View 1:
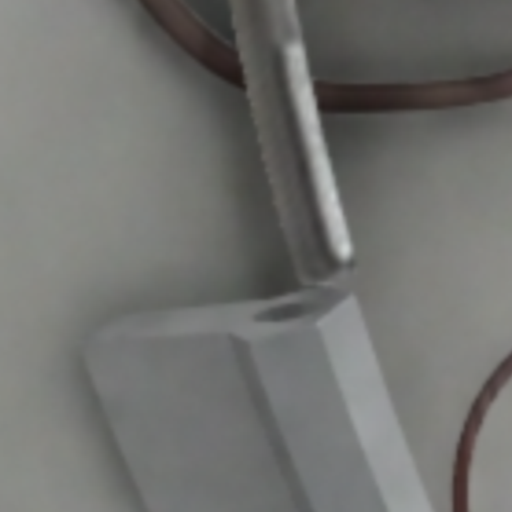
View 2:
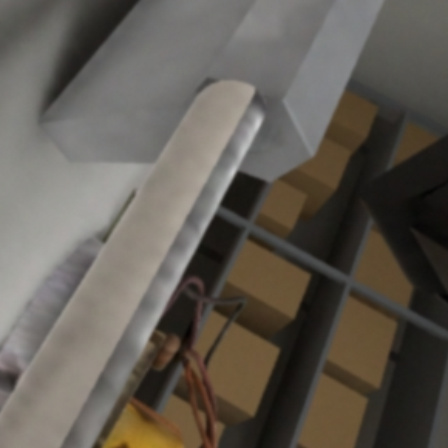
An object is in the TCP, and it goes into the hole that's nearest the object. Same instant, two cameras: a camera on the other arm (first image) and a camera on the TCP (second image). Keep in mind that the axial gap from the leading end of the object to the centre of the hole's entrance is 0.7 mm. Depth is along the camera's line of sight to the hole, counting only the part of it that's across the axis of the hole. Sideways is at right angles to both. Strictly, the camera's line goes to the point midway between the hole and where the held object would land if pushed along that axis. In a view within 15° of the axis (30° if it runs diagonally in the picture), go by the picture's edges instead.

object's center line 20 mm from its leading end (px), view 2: (161, 218)
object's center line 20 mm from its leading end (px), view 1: (292, 148)

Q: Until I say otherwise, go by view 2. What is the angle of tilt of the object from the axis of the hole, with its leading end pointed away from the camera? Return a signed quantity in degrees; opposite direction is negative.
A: 0.6
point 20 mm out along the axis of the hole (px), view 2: (174, 252)
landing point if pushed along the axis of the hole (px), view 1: (331, 289)

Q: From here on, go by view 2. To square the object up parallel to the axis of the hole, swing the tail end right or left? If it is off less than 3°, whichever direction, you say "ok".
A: ok
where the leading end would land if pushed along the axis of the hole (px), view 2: (236, 89)
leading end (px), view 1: (329, 284)
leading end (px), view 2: (234, 93)
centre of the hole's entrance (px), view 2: (241, 133)
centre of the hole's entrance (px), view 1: (287, 311)

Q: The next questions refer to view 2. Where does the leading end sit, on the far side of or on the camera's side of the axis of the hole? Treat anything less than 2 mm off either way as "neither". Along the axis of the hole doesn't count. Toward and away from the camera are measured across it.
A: camera's side

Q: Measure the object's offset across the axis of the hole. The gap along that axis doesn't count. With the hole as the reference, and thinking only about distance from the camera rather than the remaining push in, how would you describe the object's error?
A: Closer to the camera than the target
